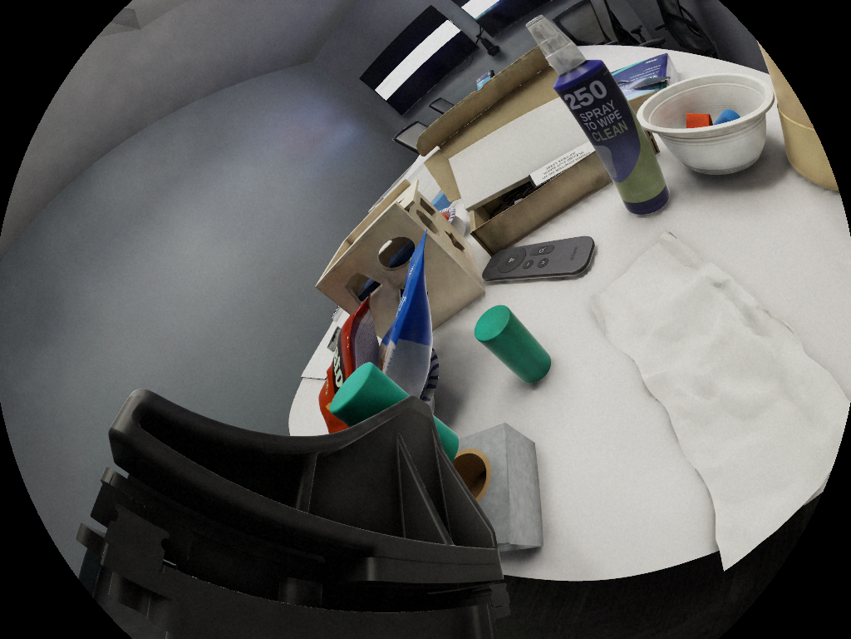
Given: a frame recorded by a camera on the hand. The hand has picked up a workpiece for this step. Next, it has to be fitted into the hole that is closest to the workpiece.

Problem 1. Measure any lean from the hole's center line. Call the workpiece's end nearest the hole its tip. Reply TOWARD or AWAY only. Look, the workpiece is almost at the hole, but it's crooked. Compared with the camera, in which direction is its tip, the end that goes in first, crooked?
TOWARD
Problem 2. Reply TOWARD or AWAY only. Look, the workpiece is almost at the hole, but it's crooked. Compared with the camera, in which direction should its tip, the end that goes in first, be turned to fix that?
AWAY
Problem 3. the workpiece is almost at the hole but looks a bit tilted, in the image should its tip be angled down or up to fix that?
its tip should be angled up.
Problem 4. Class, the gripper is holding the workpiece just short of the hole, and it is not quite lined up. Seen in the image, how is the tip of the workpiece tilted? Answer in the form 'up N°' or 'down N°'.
down 8°
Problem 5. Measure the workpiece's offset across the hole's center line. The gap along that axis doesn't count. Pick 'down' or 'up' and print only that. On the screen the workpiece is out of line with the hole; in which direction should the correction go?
down
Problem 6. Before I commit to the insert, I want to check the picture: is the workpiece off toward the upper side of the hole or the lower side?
It's off toward the upper side in the picture.
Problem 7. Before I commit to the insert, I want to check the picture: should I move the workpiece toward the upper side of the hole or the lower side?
Move it toward the lower side in the picture.
